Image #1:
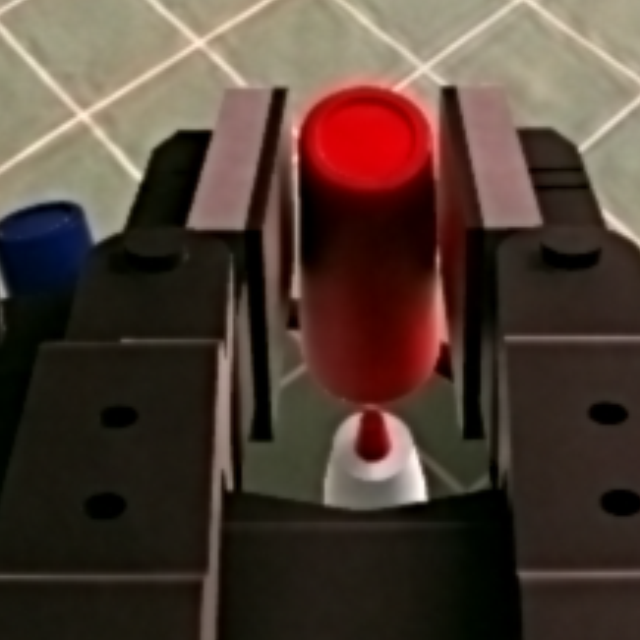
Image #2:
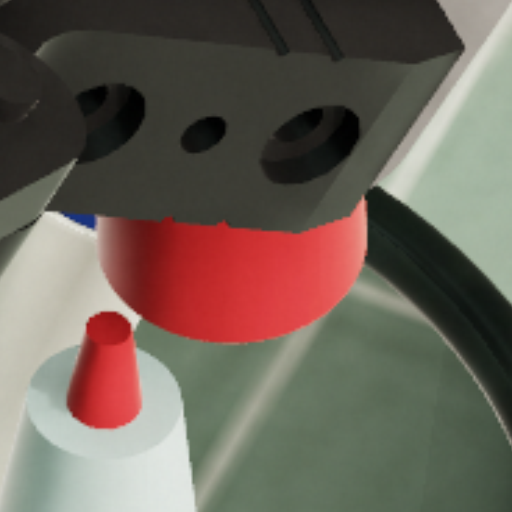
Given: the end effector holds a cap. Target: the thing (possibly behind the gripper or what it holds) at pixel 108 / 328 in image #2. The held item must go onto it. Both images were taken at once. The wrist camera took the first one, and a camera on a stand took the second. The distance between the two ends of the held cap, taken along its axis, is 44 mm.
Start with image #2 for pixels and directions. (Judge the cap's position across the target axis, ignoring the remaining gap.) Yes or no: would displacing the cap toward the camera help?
Yes
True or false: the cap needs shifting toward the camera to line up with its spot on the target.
True
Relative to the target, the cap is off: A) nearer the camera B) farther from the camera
B
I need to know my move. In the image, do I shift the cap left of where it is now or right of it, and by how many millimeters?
Left of it, 7.3 mm
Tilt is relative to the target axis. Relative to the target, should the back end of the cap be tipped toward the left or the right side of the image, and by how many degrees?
Toward the right side, 3 degrees
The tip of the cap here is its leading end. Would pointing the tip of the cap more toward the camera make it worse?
No
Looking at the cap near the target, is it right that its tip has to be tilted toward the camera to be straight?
Yes
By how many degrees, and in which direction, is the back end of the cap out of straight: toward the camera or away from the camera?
2°, toward the camera
